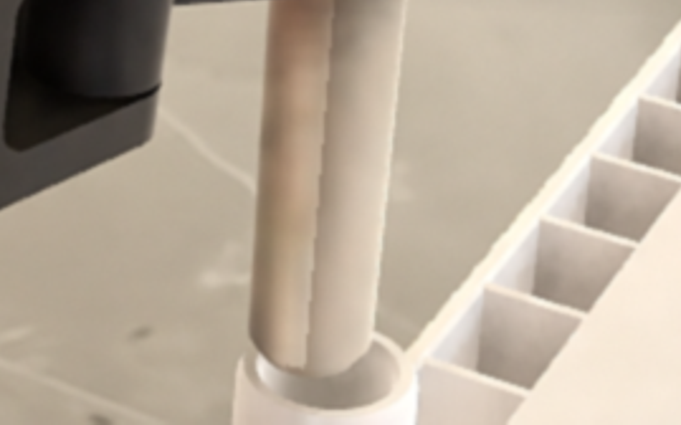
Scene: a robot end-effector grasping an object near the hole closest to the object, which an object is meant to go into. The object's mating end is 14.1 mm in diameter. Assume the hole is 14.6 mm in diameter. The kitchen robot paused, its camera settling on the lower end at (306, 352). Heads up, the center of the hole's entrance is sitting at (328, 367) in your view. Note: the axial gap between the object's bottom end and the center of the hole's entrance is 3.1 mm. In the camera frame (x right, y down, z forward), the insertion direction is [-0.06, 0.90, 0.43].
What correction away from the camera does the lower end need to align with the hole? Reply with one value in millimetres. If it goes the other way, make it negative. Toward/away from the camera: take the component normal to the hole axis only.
2.0
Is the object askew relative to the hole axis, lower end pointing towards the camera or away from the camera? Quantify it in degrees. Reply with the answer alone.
towards, 0.5 degrees
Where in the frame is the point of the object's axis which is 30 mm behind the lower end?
(326, 112)
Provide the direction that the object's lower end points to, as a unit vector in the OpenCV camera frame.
[-0.06, 0.90, 0.42]
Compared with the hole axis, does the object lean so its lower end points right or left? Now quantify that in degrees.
left, 0.1 degrees
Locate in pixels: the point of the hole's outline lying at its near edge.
(325, 407)
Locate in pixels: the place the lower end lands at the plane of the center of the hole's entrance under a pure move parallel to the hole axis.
(304, 375)
